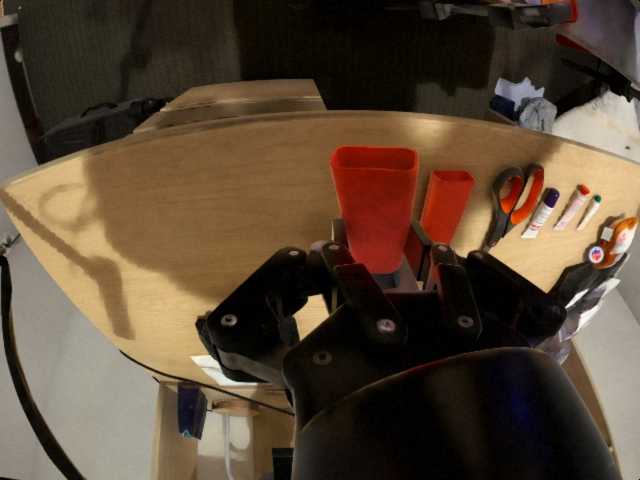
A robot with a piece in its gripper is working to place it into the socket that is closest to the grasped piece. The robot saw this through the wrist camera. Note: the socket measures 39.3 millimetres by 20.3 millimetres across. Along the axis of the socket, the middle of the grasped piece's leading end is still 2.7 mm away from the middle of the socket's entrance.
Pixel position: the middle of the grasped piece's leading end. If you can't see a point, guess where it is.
[377, 265]

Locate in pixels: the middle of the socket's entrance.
[375, 279]

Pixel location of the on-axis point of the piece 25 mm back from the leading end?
[377, 248]

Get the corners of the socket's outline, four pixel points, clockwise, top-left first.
[347, 271], [396, 263], [402, 286], [352, 295]

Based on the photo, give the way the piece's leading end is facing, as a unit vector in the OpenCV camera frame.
[0.18, 0.57, 0.80]

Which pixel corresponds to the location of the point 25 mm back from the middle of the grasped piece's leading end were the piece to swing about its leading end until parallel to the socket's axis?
[381, 248]

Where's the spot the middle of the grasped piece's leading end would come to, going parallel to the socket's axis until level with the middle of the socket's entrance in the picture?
[377, 267]

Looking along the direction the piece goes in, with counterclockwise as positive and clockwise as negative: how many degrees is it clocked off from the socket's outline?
-20°

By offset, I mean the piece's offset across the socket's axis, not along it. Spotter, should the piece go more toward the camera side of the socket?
Yes

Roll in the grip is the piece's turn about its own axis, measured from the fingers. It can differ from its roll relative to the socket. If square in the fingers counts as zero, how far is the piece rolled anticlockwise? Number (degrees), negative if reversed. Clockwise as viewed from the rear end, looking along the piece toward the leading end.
-11

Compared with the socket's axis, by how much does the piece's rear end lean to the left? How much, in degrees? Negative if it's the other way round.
6

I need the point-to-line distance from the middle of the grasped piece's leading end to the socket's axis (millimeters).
10
